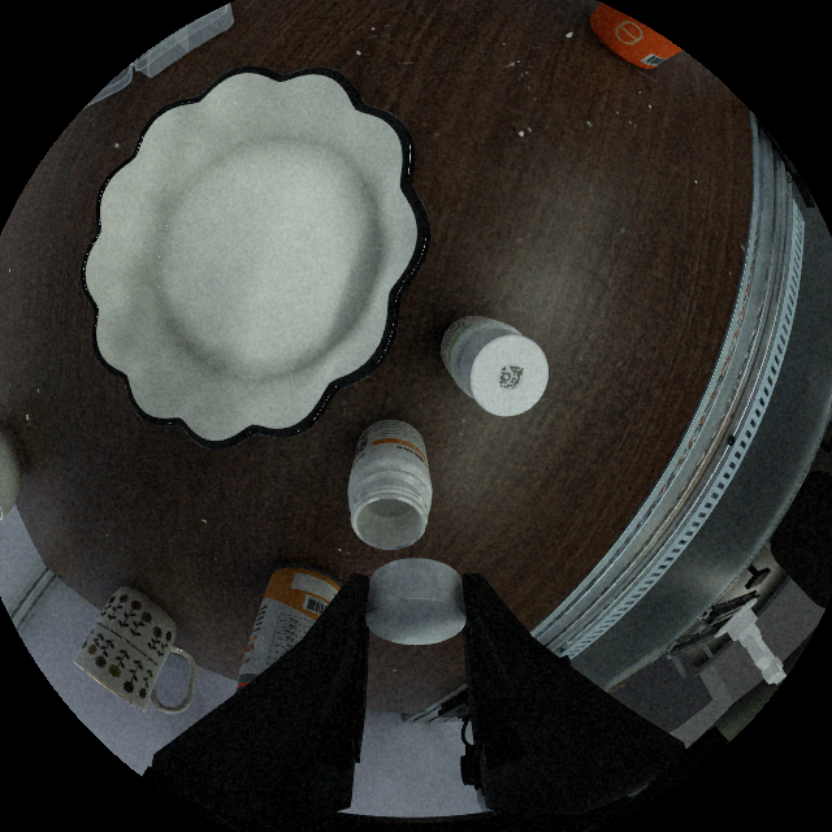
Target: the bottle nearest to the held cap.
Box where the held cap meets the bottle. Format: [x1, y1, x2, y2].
[300, 450, 510, 660]
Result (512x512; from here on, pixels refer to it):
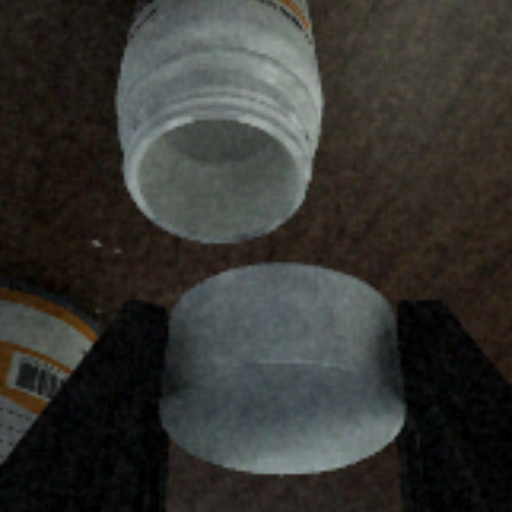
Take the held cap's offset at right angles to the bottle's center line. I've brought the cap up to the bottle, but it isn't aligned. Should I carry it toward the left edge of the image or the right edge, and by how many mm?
The left edge, 8.0 mm
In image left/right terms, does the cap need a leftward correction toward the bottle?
Yes
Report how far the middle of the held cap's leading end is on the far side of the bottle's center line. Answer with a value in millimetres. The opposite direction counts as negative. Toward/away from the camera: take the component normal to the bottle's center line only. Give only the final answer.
12.8
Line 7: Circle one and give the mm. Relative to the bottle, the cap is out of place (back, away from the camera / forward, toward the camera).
Back, away from the camera, 12.8 mm
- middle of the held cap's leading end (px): (282, 333)
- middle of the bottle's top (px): (217, 183)
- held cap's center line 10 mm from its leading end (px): (282, 394)
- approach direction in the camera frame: [-0.06, -0.37, 0.93]
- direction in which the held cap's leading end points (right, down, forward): [0.00, -0.38, 0.93]
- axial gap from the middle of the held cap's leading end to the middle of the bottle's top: 16.8 mm
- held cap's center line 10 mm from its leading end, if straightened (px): (287, 394)
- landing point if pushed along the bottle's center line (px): (276, 244)
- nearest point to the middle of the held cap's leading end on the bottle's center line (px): (216, 273)
